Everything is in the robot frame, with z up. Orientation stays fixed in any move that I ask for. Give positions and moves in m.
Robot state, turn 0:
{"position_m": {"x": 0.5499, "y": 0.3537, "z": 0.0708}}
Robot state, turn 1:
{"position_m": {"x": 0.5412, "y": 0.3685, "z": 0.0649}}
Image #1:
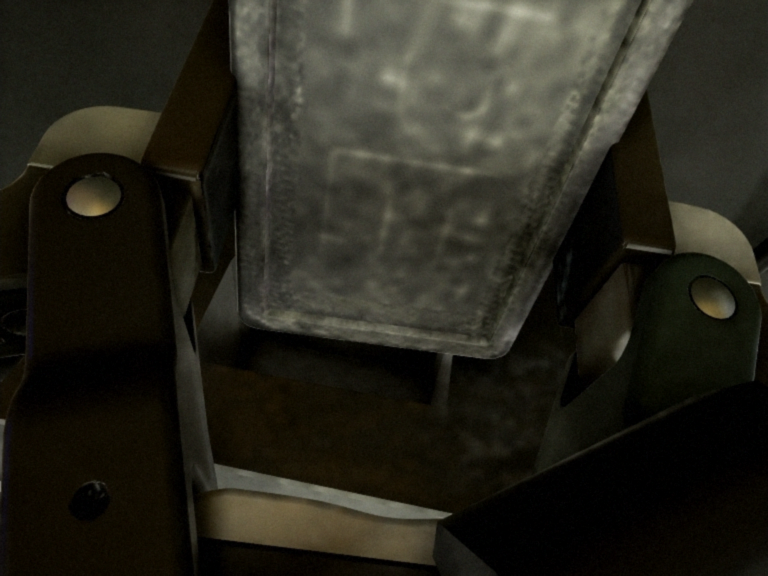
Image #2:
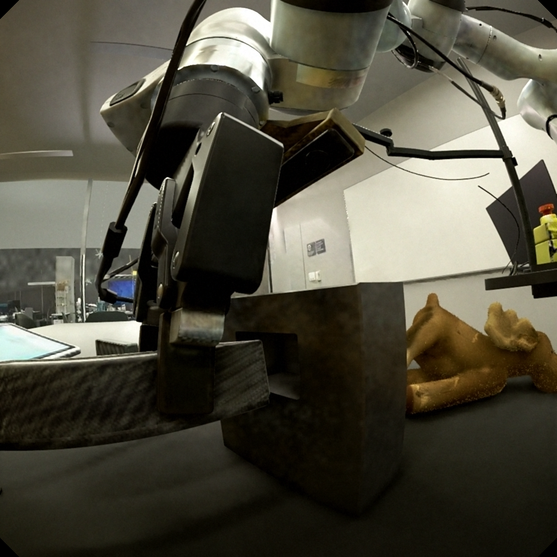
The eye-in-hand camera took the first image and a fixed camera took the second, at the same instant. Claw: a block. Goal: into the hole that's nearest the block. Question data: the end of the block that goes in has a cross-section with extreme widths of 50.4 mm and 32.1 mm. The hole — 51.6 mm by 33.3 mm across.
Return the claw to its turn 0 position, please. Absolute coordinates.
{"x": 0.5499, "y": 0.3537, "z": 0.0708}

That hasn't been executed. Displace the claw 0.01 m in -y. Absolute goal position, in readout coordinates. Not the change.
{"x": 0.5412, "y": 0.3585, "z": 0.0649}
